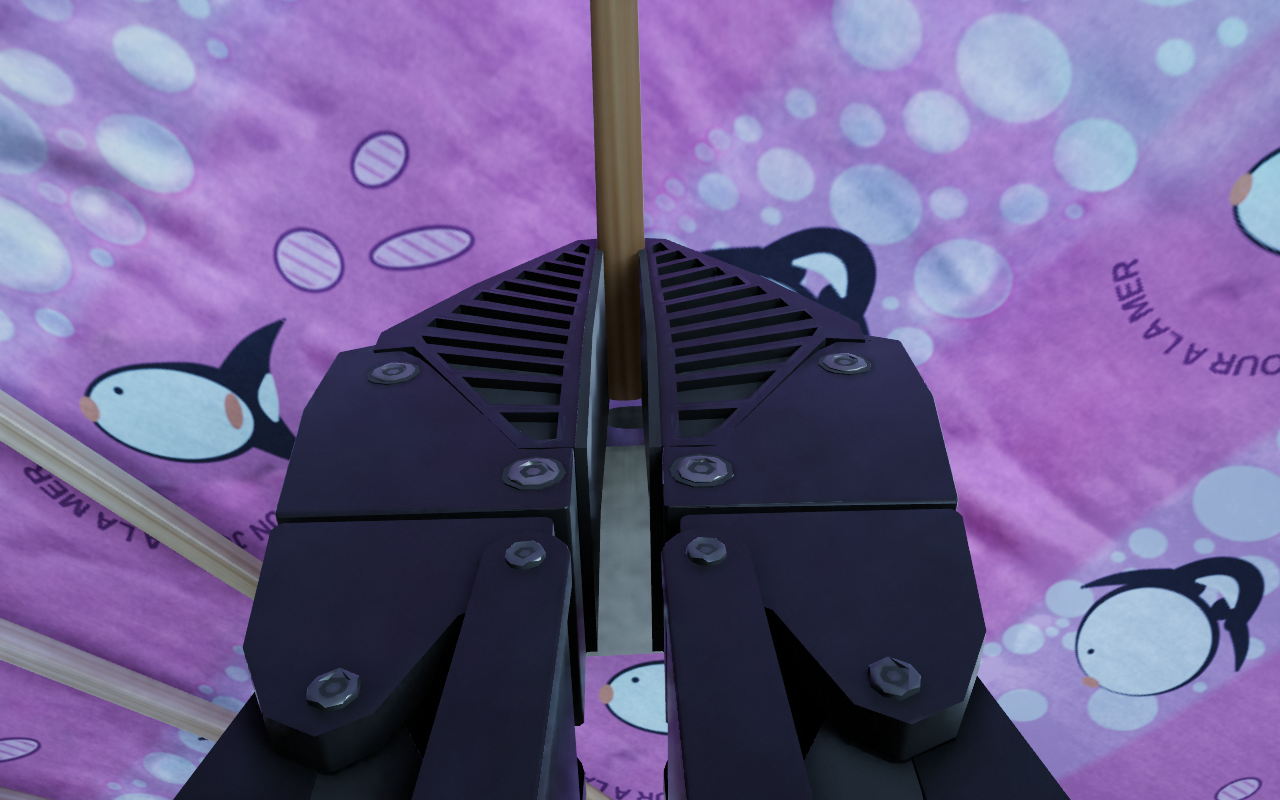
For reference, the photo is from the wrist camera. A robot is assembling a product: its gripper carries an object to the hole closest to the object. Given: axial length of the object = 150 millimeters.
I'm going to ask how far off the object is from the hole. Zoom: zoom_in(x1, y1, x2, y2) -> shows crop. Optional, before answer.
zoom_in(520, 240, 750, 470)
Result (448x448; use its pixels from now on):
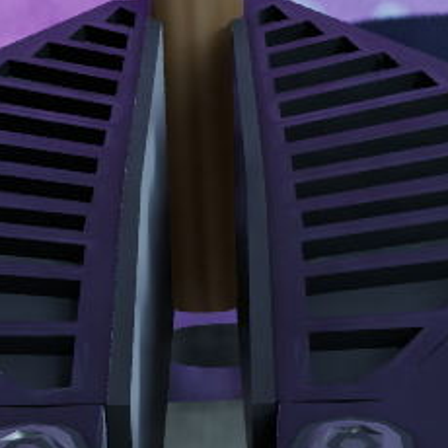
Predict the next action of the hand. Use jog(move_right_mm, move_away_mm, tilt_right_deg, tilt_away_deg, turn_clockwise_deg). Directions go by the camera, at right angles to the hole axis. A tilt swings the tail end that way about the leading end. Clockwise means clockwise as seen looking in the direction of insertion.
jog(1.7, -1.7, 0, -1, 0)
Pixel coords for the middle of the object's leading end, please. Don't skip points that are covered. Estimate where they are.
(205, 305)
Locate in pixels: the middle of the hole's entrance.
(226, 345)
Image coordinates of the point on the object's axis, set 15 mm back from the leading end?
(200, 141)
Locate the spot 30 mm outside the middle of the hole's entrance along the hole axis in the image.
(217, 5)
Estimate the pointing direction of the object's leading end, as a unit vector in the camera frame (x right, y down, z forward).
[0.02, 0.90, 0.44]
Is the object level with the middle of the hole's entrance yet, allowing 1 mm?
No
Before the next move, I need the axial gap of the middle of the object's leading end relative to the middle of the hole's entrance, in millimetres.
3.0
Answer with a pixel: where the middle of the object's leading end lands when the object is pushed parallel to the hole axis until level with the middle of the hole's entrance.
(206, 336)
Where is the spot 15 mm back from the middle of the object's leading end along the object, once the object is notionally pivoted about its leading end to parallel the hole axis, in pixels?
(200, 142)
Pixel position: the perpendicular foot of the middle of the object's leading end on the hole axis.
(225, 314)
